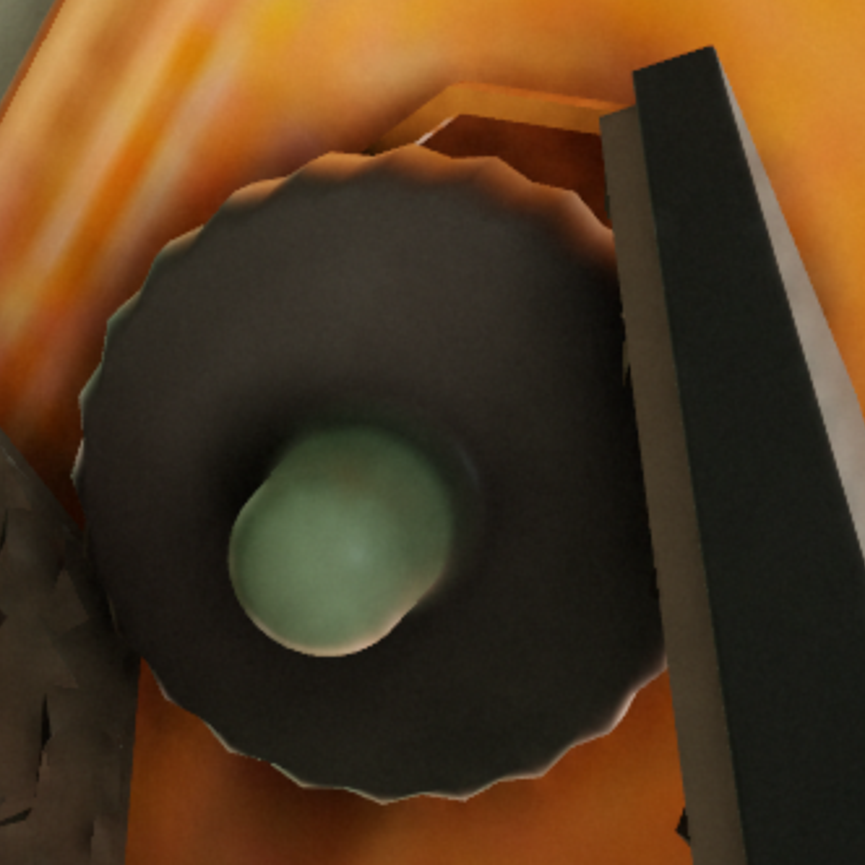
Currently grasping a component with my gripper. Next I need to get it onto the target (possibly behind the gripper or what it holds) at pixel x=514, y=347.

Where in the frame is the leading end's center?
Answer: (415, 457)
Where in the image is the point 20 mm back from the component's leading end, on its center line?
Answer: (330, 552)
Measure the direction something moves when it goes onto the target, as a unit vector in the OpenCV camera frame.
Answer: [0.16, -0.17, 0.97]
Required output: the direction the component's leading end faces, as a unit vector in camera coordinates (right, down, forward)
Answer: [0.21, -0.19, 0.96]
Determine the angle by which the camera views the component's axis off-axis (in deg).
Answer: 18°
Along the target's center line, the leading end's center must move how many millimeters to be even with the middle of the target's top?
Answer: Hard to tell when looking along the axis: about 0 to 8 mm. A look from the side would settle it.
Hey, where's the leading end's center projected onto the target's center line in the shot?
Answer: (507, 355)
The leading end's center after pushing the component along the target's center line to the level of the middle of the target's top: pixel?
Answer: (424, 446)
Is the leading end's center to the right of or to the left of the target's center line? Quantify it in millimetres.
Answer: Left, 5.2 mm
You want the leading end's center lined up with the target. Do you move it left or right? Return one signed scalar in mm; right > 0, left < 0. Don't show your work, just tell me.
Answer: 5.2
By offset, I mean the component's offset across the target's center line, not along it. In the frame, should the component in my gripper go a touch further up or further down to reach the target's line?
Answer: up
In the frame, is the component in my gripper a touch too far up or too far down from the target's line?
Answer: down
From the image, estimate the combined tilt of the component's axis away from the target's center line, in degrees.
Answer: 3°
